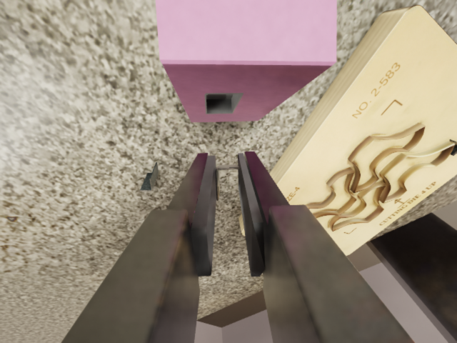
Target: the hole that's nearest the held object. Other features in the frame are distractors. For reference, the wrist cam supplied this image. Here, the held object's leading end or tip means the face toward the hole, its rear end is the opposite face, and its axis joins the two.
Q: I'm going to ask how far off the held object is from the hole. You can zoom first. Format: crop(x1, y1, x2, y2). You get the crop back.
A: crop(140, 20, 340, 220)
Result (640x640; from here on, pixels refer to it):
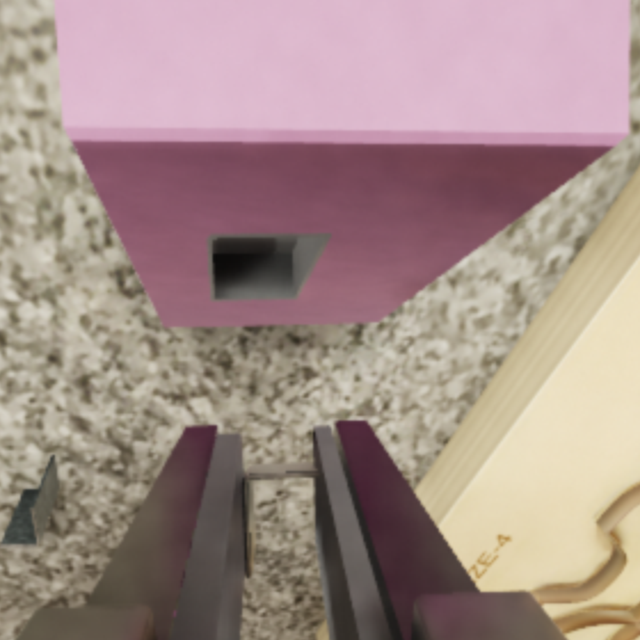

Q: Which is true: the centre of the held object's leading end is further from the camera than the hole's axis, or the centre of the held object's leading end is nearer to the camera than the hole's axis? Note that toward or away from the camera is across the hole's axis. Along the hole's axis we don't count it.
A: Nearer

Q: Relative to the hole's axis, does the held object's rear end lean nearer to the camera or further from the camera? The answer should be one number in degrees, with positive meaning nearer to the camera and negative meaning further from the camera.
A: 0.0

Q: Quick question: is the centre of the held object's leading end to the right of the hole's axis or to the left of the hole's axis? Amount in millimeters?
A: 1.4 mm right

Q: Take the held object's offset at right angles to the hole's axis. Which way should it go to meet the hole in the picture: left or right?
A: Left

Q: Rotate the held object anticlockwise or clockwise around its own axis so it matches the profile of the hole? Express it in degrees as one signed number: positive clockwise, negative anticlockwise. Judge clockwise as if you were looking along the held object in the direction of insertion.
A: 4.4
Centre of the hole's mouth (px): (260, 273)
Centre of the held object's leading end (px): (279, 467)
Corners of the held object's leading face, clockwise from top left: (247, 464), (308, 461), (324, 471), (240, 474)
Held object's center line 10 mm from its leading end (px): (282, 541)
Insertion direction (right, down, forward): [-0.04, -1.00, -0.08]
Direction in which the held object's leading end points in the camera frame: [-0.04, -1.00, -0.08]
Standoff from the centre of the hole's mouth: 26.8 mm
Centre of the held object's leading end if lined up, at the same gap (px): (269, 465)
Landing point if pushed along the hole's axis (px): (270, 260)
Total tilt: 0.4°
